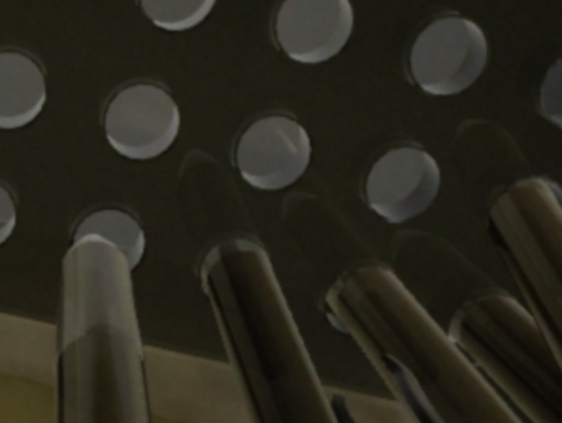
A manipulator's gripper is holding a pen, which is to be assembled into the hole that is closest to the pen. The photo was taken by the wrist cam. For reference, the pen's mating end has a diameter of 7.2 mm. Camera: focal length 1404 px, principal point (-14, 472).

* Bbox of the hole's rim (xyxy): [73, 210, 143, 278]
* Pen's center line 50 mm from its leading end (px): (98, 359)
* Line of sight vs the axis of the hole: 17°
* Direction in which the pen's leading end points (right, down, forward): [0.05, -0.43, 0.90]
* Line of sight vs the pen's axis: 16°
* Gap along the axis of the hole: 2.0 mm
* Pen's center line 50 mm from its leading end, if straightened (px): (109, 366)
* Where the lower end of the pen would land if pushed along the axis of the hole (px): (92, 240)

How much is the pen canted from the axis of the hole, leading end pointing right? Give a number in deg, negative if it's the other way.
1

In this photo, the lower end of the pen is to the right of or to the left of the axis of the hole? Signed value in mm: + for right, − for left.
-2.4

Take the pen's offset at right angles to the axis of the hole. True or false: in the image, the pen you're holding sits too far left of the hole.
True

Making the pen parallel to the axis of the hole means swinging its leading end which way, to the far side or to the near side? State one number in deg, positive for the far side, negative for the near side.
-1

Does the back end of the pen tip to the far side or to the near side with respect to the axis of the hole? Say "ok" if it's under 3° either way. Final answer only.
ok

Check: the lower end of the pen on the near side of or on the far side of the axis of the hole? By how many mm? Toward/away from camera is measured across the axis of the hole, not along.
Near side, 1.2 mm

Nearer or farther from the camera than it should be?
nearer
